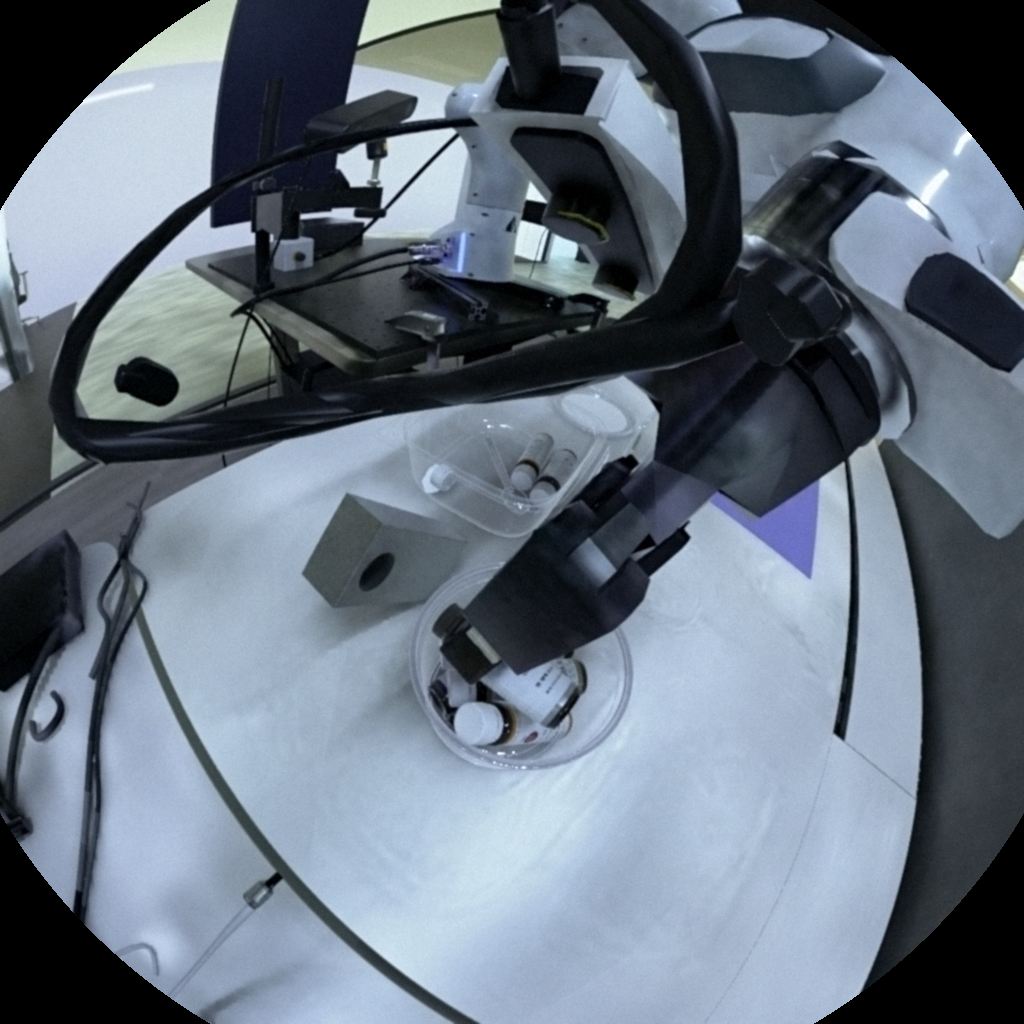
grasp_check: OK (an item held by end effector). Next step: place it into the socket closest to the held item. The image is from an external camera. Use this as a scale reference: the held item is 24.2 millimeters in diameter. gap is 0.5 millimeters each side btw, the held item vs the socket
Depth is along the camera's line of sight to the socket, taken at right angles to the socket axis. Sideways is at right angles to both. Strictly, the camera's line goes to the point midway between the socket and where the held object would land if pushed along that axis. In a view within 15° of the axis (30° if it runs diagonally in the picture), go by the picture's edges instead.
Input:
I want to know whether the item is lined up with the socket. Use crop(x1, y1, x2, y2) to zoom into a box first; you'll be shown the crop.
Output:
crop(220, 440, 590, 810)
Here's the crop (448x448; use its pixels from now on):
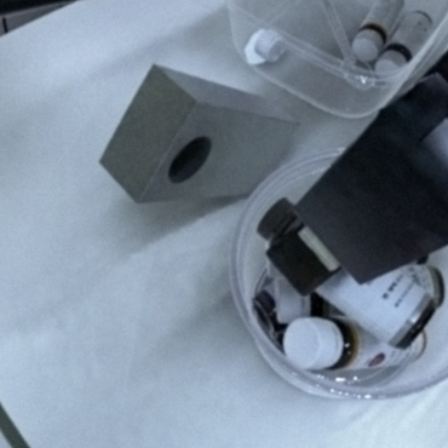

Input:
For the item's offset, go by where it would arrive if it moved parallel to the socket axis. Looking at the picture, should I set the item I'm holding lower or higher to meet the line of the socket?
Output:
lower

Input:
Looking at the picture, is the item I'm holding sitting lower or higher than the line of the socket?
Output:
higher

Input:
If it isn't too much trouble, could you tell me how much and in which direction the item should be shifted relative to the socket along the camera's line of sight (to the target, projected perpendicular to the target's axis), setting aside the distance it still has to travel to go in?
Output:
5.4 mm away from the camera

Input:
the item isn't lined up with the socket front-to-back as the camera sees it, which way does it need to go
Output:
back, away from the camera

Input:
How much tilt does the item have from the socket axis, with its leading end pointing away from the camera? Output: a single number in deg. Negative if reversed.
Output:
0.3

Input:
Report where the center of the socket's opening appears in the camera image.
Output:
(190, 160)

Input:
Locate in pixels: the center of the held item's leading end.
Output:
(272, 215)

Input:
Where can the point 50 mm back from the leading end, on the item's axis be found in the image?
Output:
(376, 296)

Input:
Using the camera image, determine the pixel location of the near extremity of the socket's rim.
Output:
(179, 150)

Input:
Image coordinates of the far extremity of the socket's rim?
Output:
(200, 168)

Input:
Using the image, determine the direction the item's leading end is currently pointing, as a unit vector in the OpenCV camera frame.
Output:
[-0.79, -0.53, 0.30]

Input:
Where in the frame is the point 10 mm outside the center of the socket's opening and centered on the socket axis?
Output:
(206, 174)

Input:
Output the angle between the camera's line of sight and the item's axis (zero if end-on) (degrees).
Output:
73.7°

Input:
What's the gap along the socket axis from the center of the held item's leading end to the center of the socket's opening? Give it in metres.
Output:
0.0448 m

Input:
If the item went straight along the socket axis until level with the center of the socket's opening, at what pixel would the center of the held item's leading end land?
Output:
(193, 148)

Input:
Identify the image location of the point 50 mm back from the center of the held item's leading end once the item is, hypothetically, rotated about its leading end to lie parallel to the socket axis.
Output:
(376, 296)
